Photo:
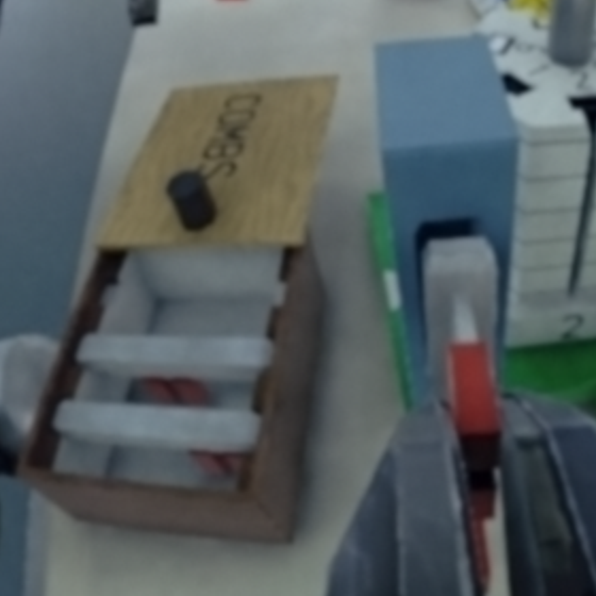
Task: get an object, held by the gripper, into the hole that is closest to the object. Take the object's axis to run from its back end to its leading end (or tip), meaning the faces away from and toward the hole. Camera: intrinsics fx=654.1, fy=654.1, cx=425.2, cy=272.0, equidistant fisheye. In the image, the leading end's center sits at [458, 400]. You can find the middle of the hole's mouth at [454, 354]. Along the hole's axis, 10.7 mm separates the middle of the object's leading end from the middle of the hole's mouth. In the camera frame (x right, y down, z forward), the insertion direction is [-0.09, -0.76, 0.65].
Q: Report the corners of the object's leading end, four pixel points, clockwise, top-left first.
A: [421, 236], [491, 232], [483, 506], [436, 509]
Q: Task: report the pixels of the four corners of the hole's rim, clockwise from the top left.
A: [413, 223], [487, 215], [479, 434], [433, 439]
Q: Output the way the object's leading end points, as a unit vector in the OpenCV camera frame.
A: [-0.05, -0.58, 0.81]
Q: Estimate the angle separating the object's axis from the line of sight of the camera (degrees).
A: 47
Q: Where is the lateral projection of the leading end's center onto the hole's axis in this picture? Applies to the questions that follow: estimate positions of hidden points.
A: [460, 396]
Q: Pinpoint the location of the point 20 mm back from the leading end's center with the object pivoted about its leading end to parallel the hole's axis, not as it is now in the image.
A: [470, 488]
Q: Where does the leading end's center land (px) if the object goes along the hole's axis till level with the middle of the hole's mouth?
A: [453, 357]
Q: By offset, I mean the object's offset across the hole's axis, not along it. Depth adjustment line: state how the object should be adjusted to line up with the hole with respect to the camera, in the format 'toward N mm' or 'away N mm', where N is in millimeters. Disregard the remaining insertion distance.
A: toward 1.5 mm
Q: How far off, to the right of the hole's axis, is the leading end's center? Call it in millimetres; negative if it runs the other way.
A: -0.4
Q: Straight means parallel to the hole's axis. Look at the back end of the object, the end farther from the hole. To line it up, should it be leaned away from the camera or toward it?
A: Away
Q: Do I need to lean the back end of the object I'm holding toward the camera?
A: No.
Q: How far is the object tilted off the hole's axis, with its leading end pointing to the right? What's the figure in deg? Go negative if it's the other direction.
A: 0
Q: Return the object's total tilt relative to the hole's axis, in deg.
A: 14
